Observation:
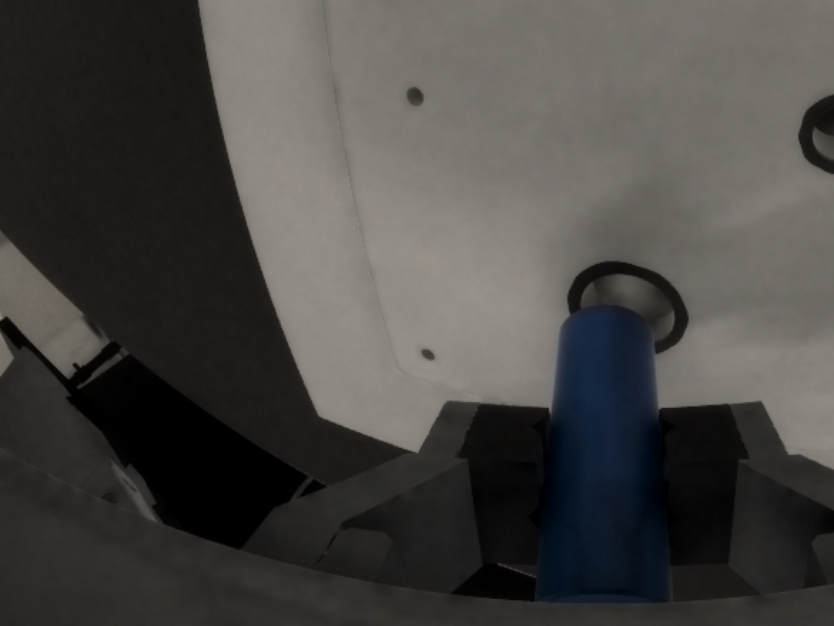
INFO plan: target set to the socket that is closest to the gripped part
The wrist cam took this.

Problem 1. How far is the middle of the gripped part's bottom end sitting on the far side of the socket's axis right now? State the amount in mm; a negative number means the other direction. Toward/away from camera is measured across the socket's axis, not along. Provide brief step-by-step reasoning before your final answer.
Leading end at [606, 337], socket at [627, 312]
Gap along the axis ≈ 7.0 mm
Pushed straight in, it lands at [616, 312]
Its miss has a component of 3.5 px further from the camera
Scale that way ≈ 4.09 px/mm
Offset = 3.5 / 4.09 = 0.9 mm
Answer: 0.9
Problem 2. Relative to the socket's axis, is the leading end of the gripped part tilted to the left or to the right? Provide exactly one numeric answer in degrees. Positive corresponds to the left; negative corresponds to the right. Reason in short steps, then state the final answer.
Leading end at [606, 337]
30 mm back along its center line: [605, 484]
If it were straight, that would be at [550, 475]
The difference has a component of 54.0 px to the right
At about 7.44 px/mm, that's 54.0 / 7.44 = 7.3 mm
Its tail end leans asin(7.3 / 30) = 14° that way, so its leading end points to the left
Answer: 14
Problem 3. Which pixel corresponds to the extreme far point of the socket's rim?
[614, 344]
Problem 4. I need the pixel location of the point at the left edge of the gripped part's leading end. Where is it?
[559, 328]
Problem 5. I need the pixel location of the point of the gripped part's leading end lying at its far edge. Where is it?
[595, 368]
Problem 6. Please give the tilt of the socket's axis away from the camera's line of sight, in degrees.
42 degrees
